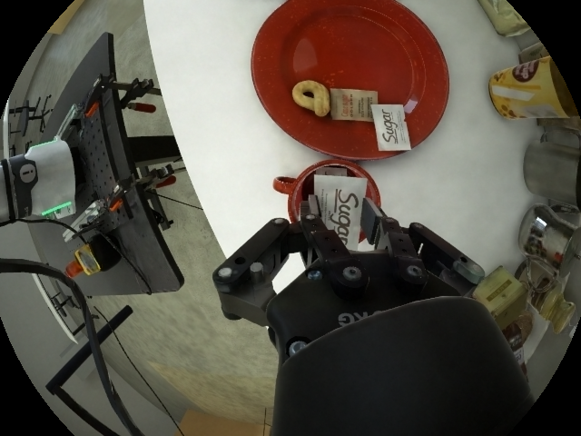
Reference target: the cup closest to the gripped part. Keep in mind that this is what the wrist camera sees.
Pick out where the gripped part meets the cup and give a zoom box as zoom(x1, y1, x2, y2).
zoom(260, 110, 450, 300)
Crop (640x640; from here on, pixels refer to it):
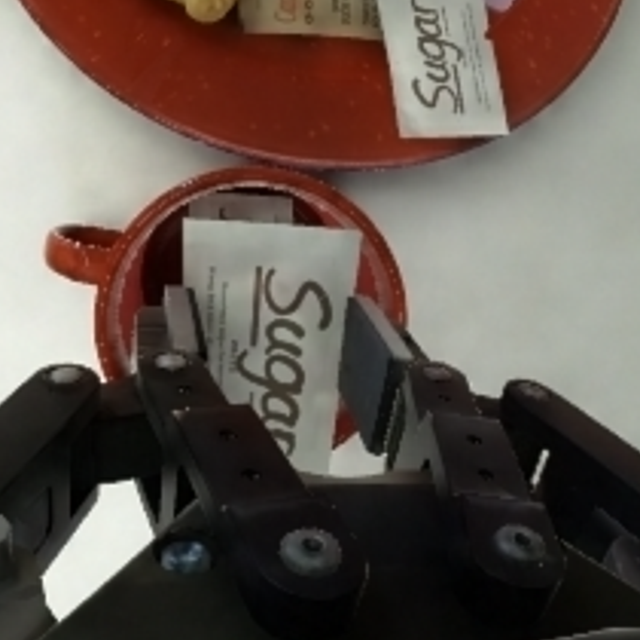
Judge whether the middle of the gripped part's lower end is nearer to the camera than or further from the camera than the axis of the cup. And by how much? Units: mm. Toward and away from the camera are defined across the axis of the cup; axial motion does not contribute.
1.8 mm nearer
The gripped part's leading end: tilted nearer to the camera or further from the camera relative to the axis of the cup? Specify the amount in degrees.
1 degree further
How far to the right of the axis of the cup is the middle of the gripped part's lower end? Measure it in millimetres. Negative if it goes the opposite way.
0.6
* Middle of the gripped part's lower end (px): (260, 359)
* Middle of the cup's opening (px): (252, 330)
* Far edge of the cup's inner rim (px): (274, 463)
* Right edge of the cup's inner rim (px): (396, 304)
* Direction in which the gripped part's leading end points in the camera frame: [0.12, -0.28, 0.95]
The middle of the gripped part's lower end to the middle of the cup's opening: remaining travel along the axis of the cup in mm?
Unclear from this far: about 24 to 45 mm. A closer look would help.
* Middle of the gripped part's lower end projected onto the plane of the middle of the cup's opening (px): (253, 323)
